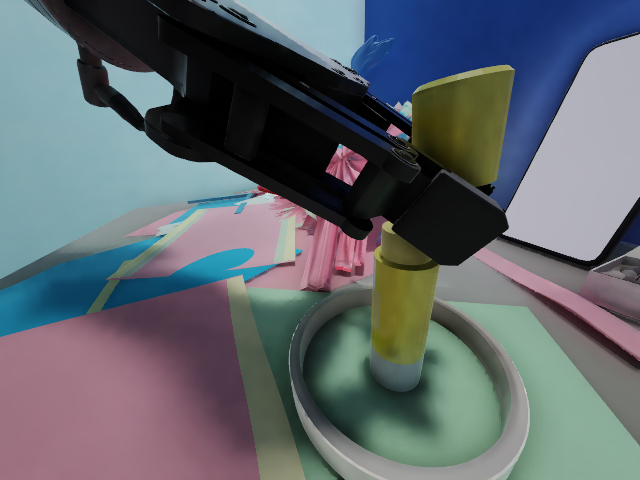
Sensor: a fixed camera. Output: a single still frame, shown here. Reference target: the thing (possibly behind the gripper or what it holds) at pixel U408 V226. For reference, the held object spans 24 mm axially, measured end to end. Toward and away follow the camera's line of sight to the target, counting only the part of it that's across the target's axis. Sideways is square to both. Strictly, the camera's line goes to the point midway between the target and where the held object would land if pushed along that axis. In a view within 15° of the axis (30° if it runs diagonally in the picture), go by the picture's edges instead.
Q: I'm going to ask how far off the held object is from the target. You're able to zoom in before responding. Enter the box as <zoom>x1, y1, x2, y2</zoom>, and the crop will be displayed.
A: <zoom>320, 70, 560, 310</zoom>
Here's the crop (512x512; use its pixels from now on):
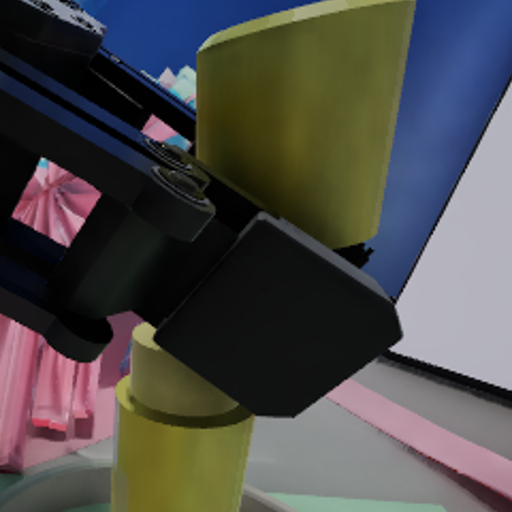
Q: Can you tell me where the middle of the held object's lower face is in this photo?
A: (279, 234)
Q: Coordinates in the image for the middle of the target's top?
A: (188, 334)
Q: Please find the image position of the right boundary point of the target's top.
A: (251, 340)
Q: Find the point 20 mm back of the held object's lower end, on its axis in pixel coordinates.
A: (293, 59)
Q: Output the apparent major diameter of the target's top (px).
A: 118 px
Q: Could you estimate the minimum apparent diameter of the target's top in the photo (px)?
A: 37 px
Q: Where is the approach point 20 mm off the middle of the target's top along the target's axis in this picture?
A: (203, 192)
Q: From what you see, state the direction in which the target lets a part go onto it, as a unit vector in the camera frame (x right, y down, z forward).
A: [0.06, 0.92, 0.39]
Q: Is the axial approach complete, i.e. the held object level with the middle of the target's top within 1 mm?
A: no
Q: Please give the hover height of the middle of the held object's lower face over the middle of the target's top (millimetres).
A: 14.2 mm
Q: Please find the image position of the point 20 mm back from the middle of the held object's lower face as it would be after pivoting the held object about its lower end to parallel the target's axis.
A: (308, 58)
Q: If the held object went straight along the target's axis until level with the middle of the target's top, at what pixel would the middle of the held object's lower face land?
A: (262, 334)
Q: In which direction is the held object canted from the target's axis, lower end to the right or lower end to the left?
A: right
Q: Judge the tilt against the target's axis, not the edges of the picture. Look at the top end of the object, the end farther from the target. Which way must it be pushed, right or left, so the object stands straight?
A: Right
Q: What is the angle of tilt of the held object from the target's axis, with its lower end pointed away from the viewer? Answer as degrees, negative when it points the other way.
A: 4.1
